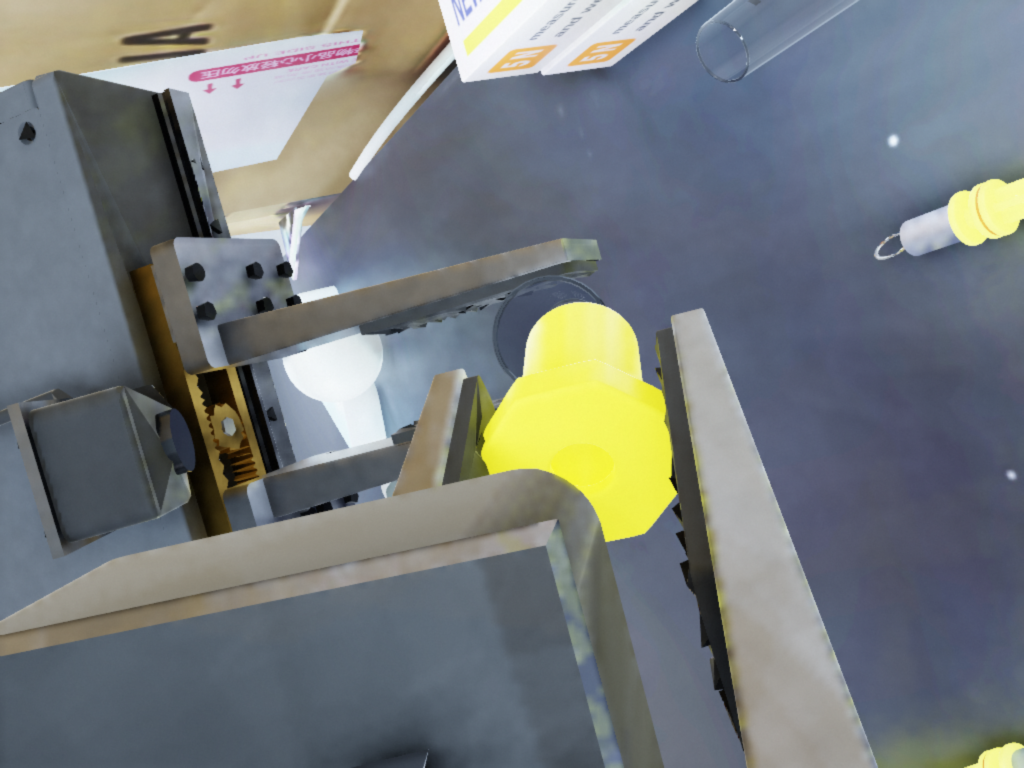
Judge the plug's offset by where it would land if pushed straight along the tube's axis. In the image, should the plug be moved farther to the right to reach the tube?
No
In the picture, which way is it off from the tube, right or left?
right
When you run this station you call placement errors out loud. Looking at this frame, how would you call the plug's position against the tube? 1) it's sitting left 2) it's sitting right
2
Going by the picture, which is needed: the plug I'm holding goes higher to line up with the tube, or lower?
higher
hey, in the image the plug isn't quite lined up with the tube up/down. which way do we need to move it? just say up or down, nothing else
up
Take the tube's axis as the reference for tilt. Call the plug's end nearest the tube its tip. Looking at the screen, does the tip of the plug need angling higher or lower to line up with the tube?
Lower
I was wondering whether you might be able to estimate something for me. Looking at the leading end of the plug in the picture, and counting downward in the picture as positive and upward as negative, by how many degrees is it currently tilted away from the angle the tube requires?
-28.2°
